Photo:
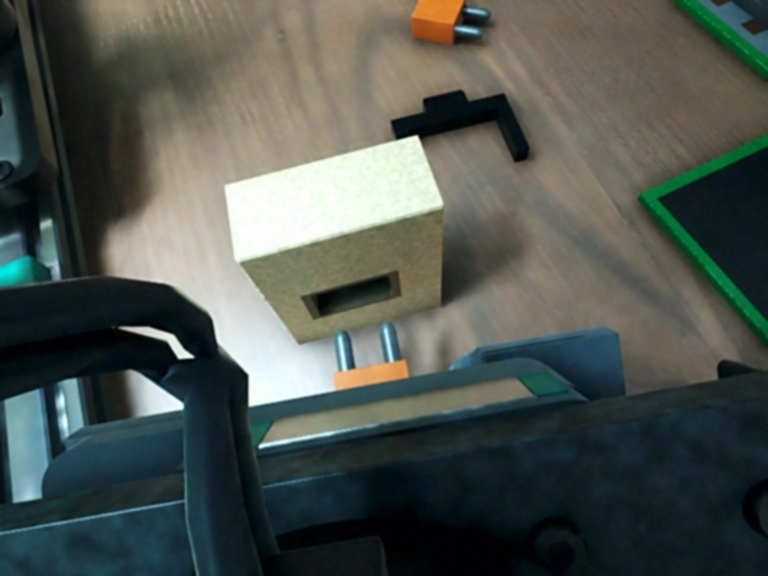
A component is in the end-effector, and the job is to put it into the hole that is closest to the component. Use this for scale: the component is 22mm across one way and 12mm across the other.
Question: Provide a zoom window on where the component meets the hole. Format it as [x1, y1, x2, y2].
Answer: [240, 230, 430, 420]
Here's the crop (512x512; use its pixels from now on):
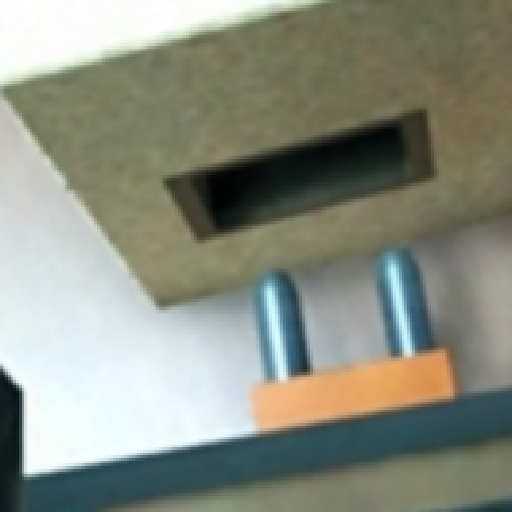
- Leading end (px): (333, 262)
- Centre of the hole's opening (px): (306, 178)
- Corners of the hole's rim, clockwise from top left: (189, 178), (403, 121), (412, 178), (217, 231)
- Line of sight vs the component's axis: 71.4 degrees
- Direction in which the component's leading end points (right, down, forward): [-0.18, -0.91, 0.38]
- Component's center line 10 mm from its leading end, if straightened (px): (353, 341)
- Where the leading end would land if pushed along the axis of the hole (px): (306, 158)

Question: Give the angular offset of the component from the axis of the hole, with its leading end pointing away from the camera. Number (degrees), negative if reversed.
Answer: -3.7

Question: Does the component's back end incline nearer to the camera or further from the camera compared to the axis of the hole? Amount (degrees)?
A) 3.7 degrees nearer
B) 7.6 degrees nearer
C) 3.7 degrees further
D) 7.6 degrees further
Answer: C

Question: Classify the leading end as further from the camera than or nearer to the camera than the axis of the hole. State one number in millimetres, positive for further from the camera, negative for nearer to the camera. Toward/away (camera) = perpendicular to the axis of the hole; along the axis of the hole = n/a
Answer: -5

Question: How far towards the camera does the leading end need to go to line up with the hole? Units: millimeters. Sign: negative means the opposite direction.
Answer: -5

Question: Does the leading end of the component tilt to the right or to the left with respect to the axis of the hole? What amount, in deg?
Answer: 4.3 degrees right

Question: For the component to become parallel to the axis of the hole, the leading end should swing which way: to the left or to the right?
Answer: Left

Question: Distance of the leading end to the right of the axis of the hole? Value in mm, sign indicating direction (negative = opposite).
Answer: +1

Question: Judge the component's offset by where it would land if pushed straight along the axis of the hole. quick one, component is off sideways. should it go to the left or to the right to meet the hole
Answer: to the left
